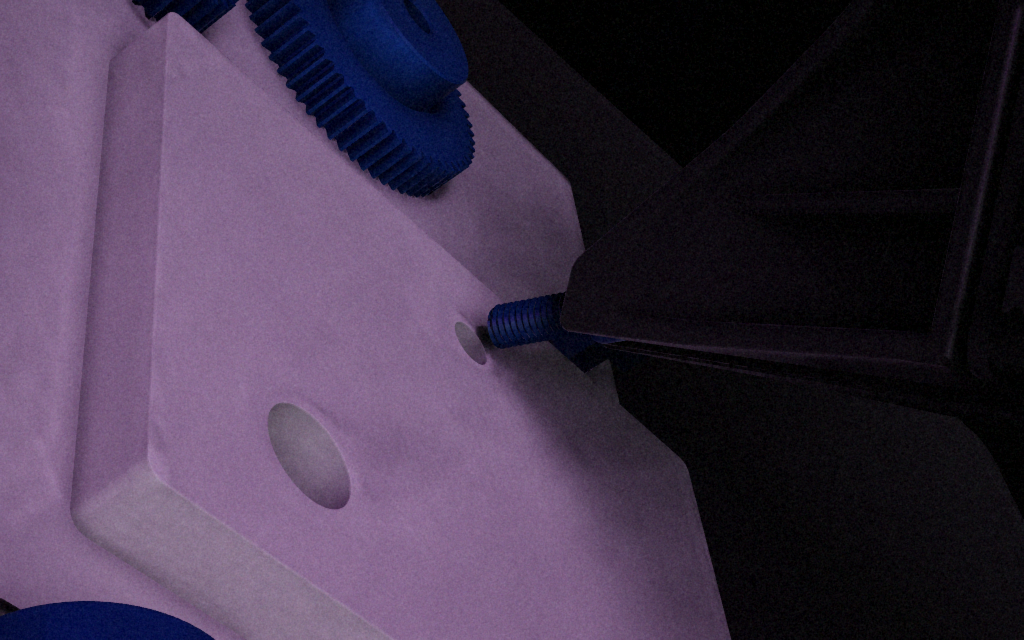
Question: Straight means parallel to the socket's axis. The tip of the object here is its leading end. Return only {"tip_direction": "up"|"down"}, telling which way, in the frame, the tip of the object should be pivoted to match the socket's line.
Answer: {"tip_direction": "down"}

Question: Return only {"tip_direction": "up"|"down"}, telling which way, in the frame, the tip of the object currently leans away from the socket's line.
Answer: {"tip_direction": "up"}

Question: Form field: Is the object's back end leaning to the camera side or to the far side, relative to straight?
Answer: The back end leans 12.1° to the camera side.

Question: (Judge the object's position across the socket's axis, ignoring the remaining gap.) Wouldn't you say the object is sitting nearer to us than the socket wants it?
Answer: No

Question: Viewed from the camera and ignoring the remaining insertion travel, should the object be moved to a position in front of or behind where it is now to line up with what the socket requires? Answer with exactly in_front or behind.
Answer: in_front

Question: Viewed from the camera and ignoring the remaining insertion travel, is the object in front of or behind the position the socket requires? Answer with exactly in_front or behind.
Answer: behind
